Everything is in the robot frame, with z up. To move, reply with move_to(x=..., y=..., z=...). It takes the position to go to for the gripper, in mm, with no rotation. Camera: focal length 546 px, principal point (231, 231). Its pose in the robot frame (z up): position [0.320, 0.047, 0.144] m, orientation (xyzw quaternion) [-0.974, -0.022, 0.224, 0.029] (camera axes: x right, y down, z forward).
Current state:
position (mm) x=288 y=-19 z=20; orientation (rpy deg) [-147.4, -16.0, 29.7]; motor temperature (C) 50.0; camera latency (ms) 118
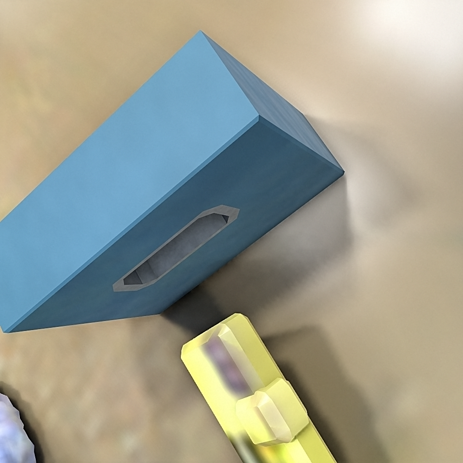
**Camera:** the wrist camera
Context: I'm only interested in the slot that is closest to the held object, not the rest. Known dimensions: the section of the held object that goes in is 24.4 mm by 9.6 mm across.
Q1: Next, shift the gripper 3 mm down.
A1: move_to(x=288, y=-19, z=17)

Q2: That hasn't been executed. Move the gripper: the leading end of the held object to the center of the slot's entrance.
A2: move_to(x=283, y=0, z=29)
